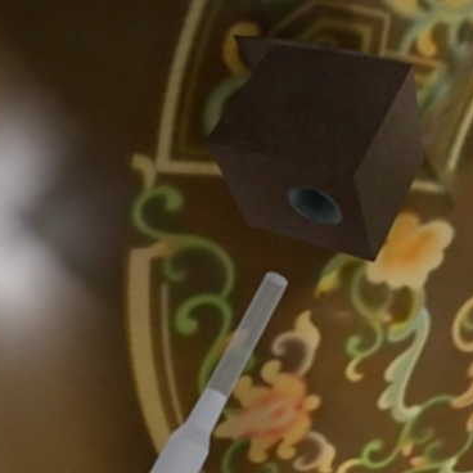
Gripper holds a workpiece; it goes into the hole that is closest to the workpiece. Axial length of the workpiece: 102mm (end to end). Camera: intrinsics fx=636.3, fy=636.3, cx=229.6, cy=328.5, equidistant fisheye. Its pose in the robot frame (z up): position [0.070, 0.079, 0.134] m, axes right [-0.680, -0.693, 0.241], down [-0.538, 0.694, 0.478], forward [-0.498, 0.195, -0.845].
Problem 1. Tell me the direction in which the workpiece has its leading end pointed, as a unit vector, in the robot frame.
[-0.01, -0.83, -0.55]
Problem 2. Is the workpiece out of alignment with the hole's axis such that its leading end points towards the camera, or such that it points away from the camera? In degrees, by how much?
2 deg away
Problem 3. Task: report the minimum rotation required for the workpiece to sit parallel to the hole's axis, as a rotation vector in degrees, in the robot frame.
[-3, 0, 0]
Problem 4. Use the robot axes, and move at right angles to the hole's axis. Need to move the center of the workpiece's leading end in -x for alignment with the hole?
No
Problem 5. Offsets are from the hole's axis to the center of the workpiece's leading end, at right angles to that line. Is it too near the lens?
No
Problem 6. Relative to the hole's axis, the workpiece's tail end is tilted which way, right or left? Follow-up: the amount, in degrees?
1 deg right
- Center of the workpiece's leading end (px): (277, 278)
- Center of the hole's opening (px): (314, 205)
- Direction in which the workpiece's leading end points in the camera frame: [0.45, -0.84, 0.31]
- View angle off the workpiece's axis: 66 deg
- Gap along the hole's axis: 14.1 mm
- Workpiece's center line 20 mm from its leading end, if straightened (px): (230, 361)
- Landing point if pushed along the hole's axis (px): (306, 225)
